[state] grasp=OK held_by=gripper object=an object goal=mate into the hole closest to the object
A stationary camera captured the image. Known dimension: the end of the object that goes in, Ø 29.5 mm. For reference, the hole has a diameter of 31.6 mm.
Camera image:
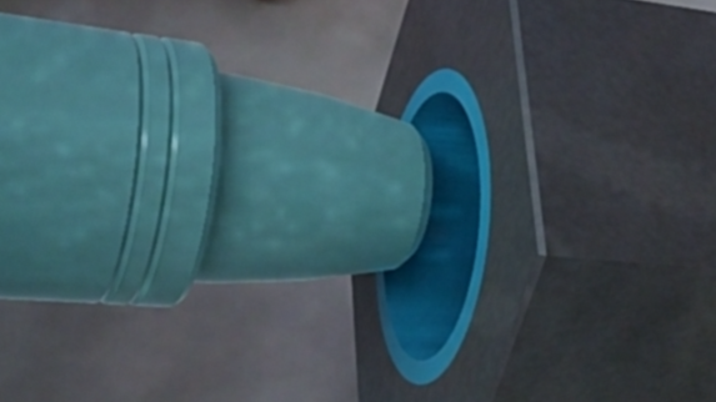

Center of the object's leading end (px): [410, 197]
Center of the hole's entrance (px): [428, 225]
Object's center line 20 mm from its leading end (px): [242, 179]
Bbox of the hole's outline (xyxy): [383, 91, 480, 360]
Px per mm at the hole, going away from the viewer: 3.0
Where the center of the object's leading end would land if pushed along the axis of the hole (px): [424, 198]

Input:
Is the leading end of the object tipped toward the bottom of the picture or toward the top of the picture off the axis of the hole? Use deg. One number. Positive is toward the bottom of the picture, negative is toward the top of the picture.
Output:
0.6

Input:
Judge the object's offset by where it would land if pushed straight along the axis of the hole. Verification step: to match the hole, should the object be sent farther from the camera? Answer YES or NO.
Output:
NO

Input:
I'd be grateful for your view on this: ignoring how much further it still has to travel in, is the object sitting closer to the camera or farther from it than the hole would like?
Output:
farther

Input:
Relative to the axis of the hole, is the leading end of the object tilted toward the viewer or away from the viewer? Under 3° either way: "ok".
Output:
ok
